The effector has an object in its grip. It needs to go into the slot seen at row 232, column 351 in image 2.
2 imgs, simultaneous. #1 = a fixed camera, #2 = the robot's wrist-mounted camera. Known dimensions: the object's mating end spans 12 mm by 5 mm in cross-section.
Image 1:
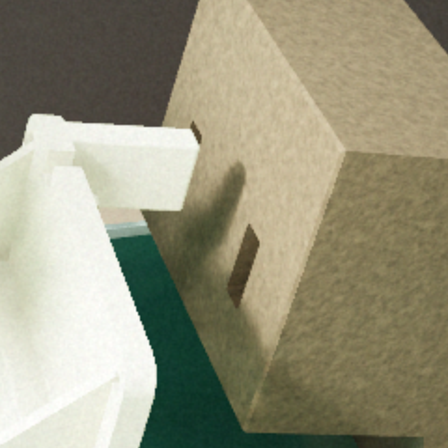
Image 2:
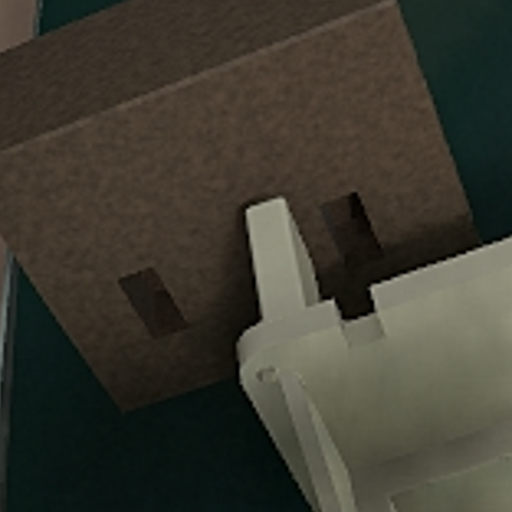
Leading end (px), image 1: (187, 170)
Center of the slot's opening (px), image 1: (242, 266)
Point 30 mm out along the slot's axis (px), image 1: (53, 255)
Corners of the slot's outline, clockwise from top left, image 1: (248, 221), (260, 242), (237, 311), (226, 288)
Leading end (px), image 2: (279, 235)
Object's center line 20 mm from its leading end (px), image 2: (300, 350)
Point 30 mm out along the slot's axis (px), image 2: (397, 387)
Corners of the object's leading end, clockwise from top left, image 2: (243, 207), (282, 193), (312, 262), (275, 275)
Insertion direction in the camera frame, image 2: [-0.09, -0.47, 0.88]
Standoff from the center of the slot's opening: 9.9 mm
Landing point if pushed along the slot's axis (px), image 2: (269, 190)
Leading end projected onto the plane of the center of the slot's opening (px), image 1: (247, 174)
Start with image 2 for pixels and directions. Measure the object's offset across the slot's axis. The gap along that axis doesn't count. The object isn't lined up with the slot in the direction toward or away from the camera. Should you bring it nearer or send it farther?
Farther
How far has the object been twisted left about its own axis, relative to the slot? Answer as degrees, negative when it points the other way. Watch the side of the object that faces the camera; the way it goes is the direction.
-2
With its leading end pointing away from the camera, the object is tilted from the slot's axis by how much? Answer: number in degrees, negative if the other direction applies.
-2
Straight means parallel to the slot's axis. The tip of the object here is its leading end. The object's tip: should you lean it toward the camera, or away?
away
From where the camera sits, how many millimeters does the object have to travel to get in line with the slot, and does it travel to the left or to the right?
9.2 mm, to the right
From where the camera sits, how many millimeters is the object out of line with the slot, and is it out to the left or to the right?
9.2 mm, to the left
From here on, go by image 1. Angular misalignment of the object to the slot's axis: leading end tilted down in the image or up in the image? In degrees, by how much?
1 degree up
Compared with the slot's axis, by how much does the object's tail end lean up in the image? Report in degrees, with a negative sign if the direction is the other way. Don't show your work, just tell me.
-1
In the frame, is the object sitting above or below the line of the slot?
Above
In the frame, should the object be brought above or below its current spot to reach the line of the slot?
Below
